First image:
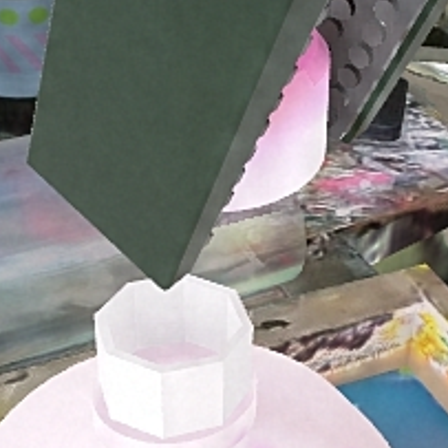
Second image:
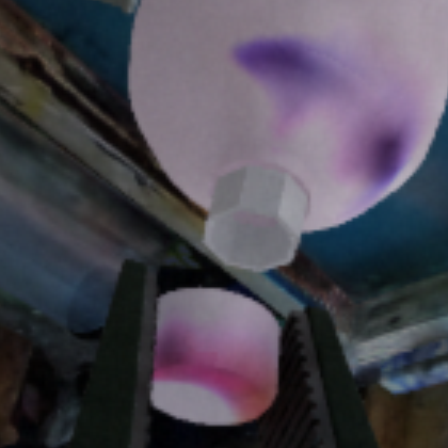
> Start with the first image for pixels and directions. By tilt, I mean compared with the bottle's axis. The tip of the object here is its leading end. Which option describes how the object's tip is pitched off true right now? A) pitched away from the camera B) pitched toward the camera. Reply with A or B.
A
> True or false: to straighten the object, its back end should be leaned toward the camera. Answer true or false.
false
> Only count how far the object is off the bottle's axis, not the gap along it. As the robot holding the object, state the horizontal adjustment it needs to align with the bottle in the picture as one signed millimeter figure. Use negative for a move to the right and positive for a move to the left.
+6.4 mm
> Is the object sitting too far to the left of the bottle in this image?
No
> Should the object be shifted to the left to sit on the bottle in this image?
Yes
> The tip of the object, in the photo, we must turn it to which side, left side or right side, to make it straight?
left
